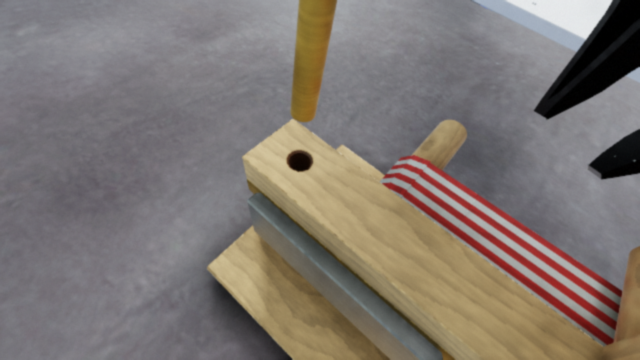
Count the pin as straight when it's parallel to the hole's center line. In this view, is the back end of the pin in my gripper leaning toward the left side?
No
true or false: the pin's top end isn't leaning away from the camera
true
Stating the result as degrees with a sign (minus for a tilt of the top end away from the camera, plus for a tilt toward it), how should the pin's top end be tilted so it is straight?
-2.4°
